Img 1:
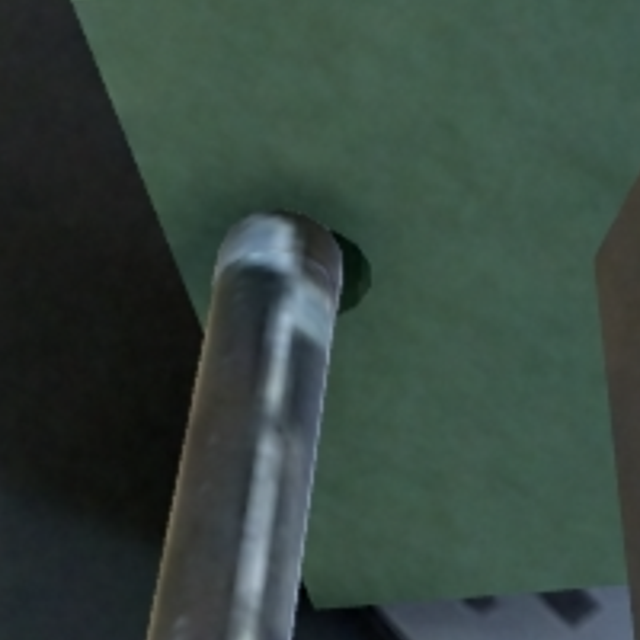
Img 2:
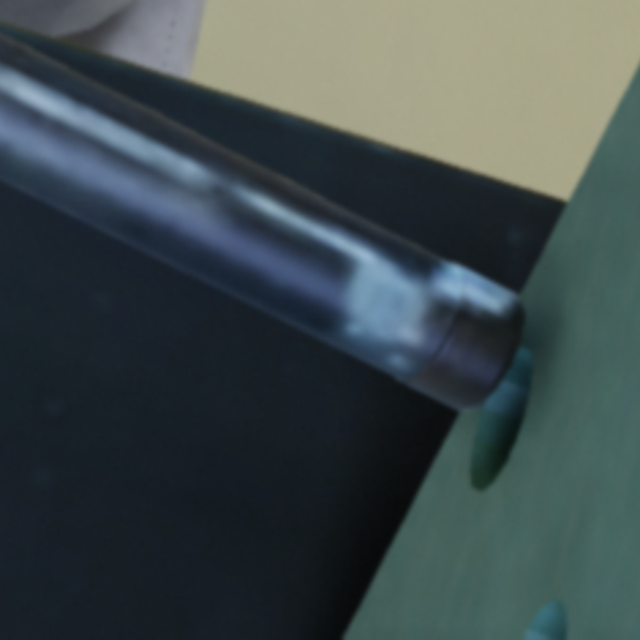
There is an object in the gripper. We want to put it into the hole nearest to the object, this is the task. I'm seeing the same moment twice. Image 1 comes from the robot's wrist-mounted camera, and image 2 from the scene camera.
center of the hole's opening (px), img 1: (301, 272)
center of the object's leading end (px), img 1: (281, 256)
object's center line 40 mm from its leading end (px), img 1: (234, 551)
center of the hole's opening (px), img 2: (501, 419)
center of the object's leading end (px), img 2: (492, 354)
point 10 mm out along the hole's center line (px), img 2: (392, 383)
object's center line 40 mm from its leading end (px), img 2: (88, 150)
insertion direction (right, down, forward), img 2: [0.91, 0.32, 0.26]
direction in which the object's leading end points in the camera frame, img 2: [0.82, 0.44, 0.37]
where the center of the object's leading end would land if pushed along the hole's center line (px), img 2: (528, 366)
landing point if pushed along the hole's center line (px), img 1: (285, 229)
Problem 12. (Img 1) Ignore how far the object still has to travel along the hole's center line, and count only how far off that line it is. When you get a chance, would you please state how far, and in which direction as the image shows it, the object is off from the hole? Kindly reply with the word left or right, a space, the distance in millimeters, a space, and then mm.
left 2 mm
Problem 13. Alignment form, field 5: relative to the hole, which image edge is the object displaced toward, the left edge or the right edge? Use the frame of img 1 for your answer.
Left edge
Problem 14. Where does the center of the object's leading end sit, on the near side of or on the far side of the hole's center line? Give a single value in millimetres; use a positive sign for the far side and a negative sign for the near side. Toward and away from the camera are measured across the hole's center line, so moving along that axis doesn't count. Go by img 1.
-5
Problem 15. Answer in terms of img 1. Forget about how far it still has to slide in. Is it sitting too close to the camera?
Yes
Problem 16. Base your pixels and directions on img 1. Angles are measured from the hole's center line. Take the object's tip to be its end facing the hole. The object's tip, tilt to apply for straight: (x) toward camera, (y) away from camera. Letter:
x
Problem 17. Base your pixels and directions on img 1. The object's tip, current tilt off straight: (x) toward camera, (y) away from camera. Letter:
y
